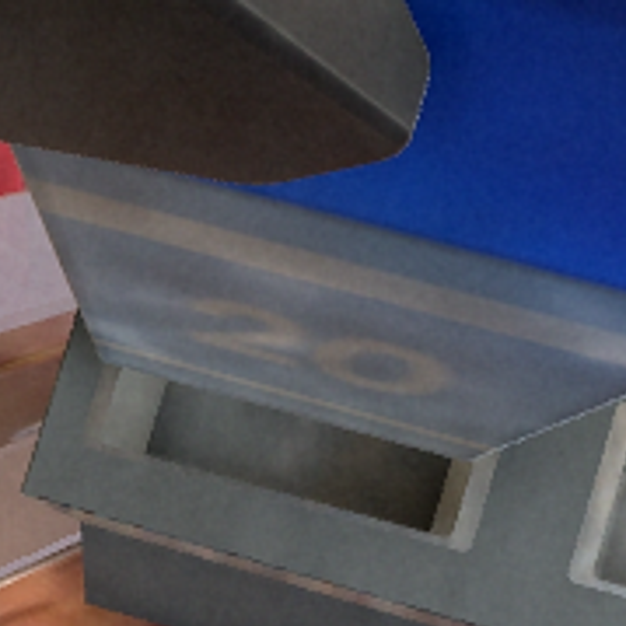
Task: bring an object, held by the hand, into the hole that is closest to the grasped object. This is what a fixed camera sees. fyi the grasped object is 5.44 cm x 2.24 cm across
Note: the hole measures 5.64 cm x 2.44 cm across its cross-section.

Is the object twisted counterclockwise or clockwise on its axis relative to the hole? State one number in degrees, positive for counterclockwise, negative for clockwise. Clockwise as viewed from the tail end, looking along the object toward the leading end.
+1

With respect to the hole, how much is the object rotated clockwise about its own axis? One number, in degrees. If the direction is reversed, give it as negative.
-1

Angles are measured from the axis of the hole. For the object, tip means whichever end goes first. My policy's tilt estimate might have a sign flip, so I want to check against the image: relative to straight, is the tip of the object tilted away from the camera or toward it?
The tip is tilted away from the camera.
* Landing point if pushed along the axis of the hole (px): (305, 362)

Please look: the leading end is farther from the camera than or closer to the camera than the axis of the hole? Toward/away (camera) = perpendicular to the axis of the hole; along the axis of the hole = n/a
Farther

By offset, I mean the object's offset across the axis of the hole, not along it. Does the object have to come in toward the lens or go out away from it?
in
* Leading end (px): (304, 335)

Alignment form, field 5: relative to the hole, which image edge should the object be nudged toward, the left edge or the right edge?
Left edge

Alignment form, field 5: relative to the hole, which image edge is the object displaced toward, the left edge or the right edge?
Right edge
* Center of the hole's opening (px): (289, 413)

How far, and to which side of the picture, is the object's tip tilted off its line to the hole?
8° to the left

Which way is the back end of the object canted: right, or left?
It's canted right.
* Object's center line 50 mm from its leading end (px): (391, 148)
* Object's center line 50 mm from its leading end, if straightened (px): (300, 116)
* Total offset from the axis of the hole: 8 mm
